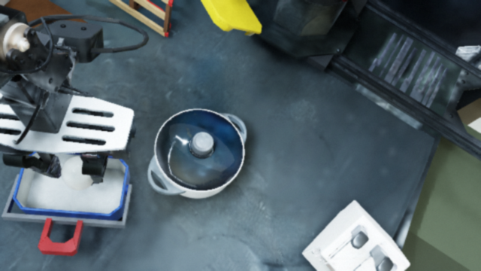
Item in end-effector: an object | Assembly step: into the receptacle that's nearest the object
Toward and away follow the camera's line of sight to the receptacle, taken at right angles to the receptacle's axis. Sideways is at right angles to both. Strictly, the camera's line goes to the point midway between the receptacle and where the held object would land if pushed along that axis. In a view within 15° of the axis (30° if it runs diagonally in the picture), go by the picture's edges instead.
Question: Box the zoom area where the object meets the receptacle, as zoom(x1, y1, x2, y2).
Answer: zoom(0, 51, 220, 271)
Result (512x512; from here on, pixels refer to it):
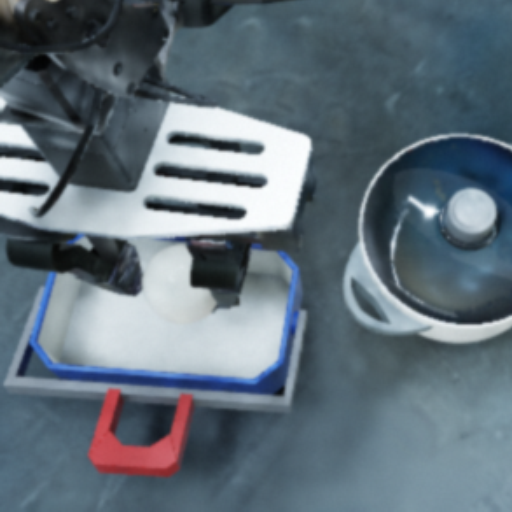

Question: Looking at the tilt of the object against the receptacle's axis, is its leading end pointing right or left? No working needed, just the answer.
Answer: Right

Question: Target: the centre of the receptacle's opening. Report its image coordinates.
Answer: (170,303)

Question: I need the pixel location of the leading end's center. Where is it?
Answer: (188,287)

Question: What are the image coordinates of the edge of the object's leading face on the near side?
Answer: (205,319)

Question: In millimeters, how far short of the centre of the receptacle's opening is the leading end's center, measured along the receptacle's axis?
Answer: Hard to tell from this far: about 0 to 24 mm. A closer look would settle it.

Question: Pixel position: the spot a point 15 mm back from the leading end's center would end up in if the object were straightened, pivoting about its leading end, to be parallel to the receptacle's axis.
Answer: (183,278)

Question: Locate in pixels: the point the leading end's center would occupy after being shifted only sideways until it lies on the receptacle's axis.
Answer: (165,295)

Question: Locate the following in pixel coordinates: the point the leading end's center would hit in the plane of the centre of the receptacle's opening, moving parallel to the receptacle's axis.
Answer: (192,296)
